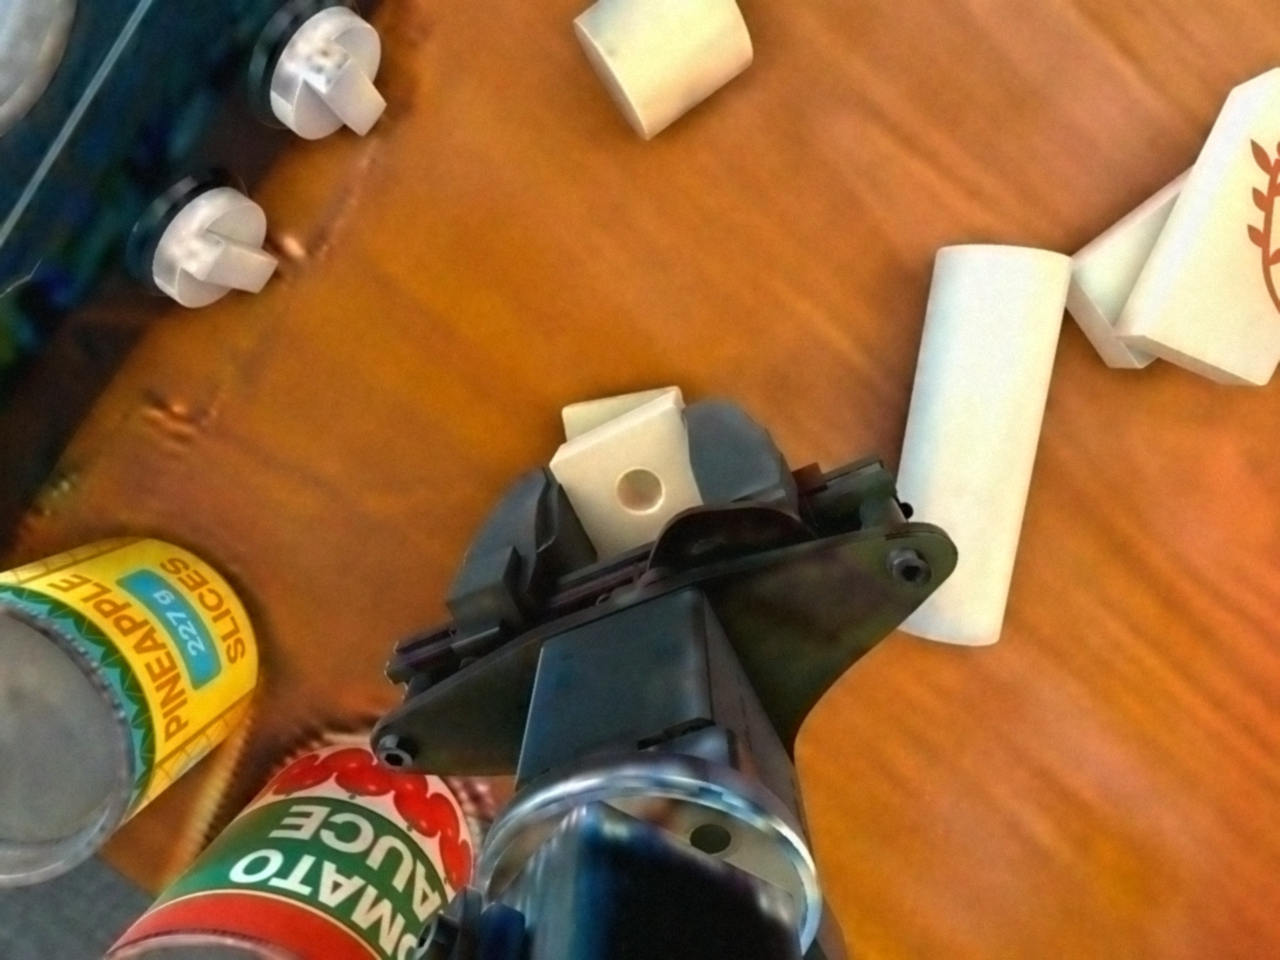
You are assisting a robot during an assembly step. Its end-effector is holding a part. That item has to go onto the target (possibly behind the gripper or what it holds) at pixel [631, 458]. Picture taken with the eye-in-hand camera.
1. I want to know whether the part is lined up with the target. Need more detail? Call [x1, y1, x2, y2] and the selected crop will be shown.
[480, 280, 780, 580]
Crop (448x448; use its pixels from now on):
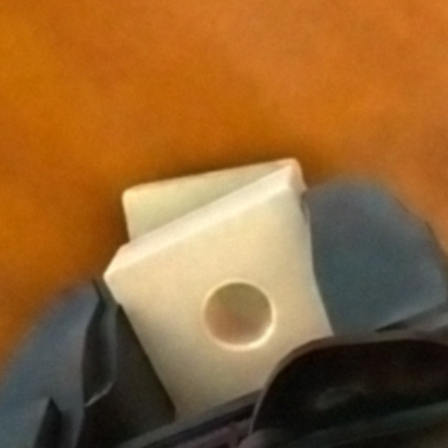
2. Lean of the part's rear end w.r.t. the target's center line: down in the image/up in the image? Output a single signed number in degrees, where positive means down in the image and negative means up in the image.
10
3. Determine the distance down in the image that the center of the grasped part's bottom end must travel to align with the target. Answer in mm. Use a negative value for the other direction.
-2.4
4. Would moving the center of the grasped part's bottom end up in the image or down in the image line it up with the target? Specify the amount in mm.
2.4 mm up
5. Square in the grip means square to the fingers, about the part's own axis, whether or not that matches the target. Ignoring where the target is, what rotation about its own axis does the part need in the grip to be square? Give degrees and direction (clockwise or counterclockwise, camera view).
3° clockwise
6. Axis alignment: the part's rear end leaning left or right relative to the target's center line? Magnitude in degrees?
3° left
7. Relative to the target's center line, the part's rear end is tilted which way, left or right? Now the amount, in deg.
3° left
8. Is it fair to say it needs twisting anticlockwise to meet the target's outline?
No
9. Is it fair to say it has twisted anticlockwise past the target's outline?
Yes
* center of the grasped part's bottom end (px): (247, 286)
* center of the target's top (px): (225, 266)
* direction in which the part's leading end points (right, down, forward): [0.08, -0.32, 0.94]
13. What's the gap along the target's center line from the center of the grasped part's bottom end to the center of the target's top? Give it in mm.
Hard to tell when looking along the axis: roughly 0 to 17 mm. A look from the side would help.
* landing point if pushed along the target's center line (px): (248, 281)
